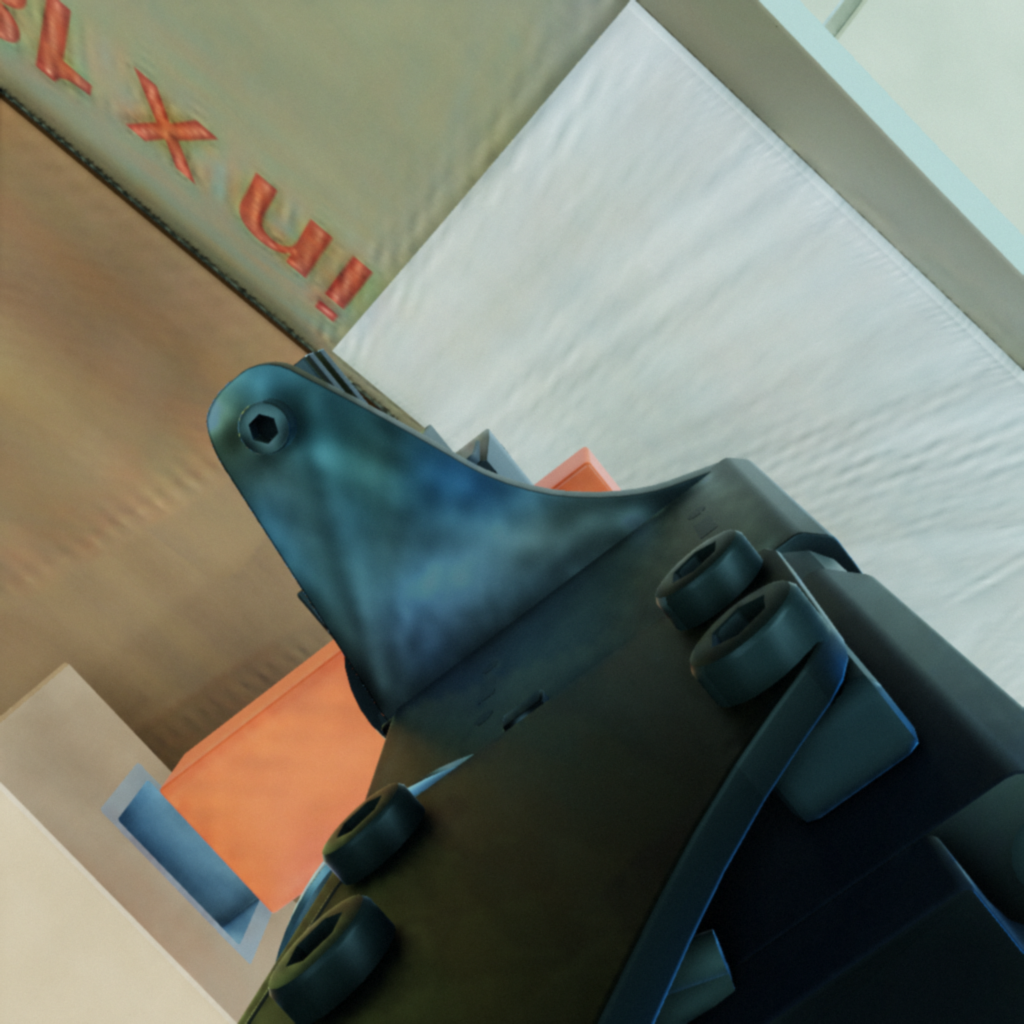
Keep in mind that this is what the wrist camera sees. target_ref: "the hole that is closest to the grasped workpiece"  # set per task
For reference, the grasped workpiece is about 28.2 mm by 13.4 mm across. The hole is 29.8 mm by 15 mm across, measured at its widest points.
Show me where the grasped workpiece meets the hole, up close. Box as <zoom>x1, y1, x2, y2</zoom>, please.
<zoom>10, 644, 390, 1024</zoom>
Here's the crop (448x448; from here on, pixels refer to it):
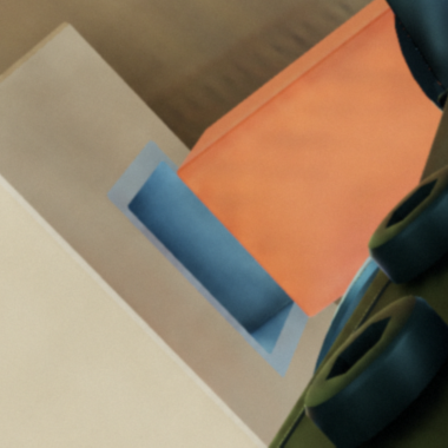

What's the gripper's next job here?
Shift the grasped workpiece 4.4 mm further from the camera. Then push it straight in.

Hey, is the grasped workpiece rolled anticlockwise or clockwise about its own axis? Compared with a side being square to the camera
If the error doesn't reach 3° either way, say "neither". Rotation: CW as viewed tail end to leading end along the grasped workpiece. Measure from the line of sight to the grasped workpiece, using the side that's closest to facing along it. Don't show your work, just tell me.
Anticlockwise
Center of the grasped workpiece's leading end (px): (255, 223)
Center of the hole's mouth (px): (215, 255)
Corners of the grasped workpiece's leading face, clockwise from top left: (203, 130), (330, 268), (309, 320), (173, 173)
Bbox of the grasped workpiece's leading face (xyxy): [173, 130, 330, 320]
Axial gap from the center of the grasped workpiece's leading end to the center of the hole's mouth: 10.6 mm
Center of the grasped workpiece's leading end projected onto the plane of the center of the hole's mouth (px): (201, 266)
